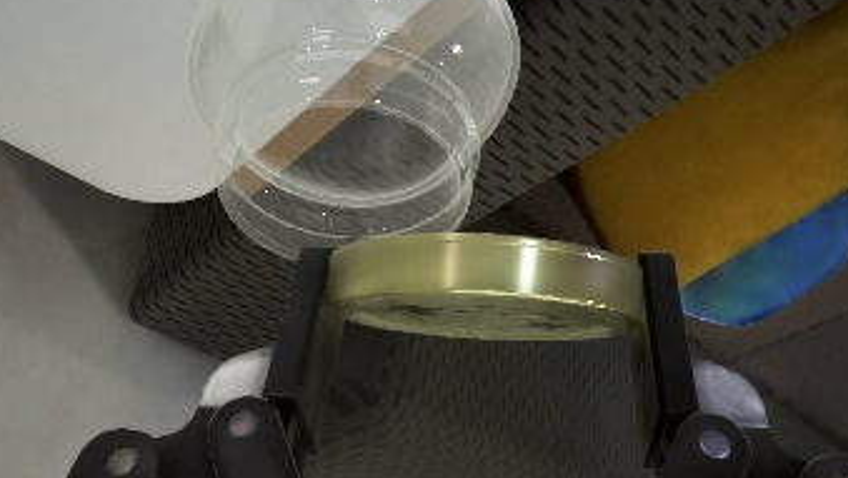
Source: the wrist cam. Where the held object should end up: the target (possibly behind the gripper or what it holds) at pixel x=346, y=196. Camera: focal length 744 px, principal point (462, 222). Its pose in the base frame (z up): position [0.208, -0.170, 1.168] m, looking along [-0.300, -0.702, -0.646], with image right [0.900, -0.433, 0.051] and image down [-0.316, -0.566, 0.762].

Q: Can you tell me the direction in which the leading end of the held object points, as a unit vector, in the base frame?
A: [0.28, 0.34, -0.90]
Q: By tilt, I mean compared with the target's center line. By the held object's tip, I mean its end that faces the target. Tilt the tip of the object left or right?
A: Left
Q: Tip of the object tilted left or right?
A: Right
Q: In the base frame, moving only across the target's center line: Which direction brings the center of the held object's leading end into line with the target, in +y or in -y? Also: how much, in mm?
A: +y, 13.7 mm
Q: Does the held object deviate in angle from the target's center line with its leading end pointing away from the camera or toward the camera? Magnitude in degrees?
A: toward, 25°
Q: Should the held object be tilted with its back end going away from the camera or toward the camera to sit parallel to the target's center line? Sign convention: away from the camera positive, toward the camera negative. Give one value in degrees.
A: -25
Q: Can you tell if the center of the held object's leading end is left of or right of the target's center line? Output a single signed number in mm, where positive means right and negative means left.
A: 30.6
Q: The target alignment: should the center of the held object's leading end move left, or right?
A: left
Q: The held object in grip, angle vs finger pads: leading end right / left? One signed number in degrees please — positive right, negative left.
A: 1
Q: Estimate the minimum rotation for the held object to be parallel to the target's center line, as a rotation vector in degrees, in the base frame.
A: [-20, 16, 0]
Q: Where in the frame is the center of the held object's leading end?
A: (485, 271)
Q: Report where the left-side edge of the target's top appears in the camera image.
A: (216, 197)
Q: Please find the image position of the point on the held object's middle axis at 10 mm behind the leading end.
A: (483, 318)
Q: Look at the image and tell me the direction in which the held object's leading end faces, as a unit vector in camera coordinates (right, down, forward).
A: [0.06, -0.96, 0.26]
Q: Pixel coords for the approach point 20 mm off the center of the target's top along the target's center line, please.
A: (341, 265)
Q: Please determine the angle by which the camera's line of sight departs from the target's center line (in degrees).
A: 48°
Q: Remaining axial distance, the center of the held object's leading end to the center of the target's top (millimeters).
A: 23.0 mm
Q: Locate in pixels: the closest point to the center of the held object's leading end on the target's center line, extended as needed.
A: (341, 276)
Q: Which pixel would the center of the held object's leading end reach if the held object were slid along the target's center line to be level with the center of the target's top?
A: (478, 192)
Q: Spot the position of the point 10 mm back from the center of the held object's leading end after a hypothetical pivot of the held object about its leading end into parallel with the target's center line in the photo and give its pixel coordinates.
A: (489, 310)
